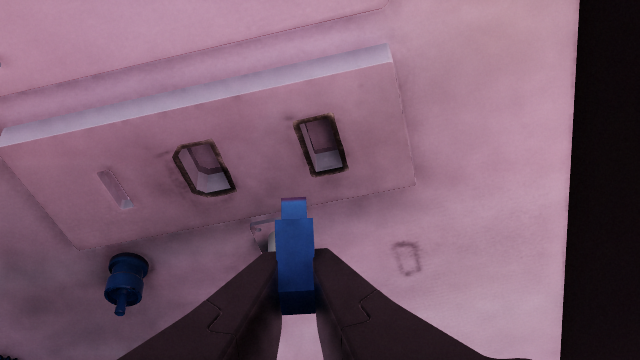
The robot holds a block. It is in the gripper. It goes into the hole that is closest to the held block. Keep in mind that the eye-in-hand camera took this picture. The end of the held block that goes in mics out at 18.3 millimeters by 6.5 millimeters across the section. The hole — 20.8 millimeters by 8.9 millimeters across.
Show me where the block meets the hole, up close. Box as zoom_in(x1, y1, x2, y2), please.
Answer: zoom_in(150, 90, 420, 360)
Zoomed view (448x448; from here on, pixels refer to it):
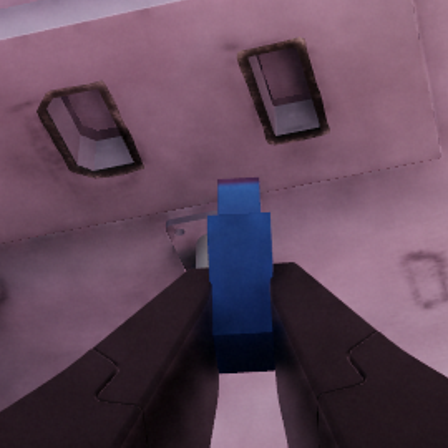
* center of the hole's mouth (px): (285, 94)
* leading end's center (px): (241, 217)
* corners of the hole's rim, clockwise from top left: (246, 56), (296, 46), (321, 129), (274, 139)
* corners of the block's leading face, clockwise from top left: (217, 179), (259, 177), (264, 253), (225, 255)
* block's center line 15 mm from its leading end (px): (243, 290)
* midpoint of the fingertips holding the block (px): (249, 284)
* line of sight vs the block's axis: 48 degrees
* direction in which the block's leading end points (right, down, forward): [-0.04, -0.70, 0.72]
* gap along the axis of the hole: 27.1 mm
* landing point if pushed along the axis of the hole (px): (238, 102)
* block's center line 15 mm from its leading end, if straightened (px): (244, 292)
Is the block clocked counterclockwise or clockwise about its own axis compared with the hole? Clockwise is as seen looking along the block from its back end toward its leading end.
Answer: clockwise
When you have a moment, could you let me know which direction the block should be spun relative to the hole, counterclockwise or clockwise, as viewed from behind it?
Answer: Counterclockwise
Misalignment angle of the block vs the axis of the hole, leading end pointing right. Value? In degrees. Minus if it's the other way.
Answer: 0
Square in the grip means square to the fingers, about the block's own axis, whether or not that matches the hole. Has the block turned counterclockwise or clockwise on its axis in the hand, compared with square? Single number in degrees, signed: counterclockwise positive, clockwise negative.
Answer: 0
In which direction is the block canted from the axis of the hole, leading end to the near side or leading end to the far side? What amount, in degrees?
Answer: 1 degree to the far side
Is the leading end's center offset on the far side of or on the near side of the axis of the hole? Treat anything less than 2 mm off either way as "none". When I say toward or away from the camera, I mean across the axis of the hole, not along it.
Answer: none
